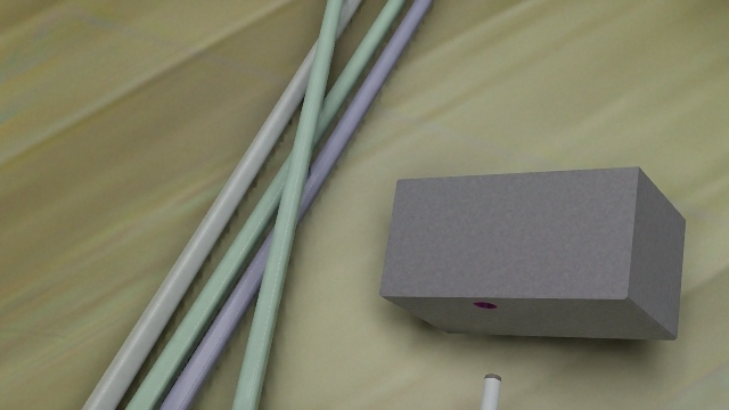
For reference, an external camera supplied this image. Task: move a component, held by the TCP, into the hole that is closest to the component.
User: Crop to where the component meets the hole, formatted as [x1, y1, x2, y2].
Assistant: [440, 280, 560, 400]
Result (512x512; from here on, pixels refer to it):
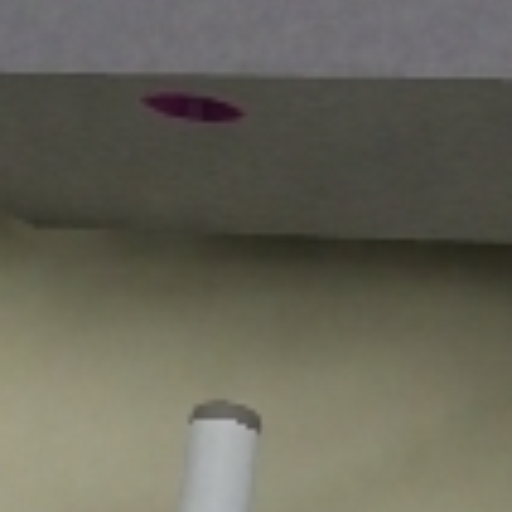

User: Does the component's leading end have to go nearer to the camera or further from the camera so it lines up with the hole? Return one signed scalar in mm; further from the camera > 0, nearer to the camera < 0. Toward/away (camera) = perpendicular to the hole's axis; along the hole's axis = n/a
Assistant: 0

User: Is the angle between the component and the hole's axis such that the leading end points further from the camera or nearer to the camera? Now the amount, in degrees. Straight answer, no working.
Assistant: 11° further

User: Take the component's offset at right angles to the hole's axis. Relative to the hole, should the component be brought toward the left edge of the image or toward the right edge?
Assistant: It should be brought toward the left edge.

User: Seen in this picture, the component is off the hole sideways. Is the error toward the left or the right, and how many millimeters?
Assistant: Toward the right, 4 mm

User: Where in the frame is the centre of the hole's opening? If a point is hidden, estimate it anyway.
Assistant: (193, 107)

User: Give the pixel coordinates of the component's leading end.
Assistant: (227, 412)

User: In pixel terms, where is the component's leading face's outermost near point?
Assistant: (228, 399)

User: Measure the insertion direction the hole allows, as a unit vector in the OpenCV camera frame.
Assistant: [0.16, -0.94, 0.31]

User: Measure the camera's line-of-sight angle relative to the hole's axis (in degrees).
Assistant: 76

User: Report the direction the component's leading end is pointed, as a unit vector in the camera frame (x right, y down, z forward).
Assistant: [0.17, -0.86, 0.47]

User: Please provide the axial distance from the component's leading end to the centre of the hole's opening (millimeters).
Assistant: 17

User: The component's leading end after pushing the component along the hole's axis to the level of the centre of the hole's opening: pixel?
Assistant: (263, 117)
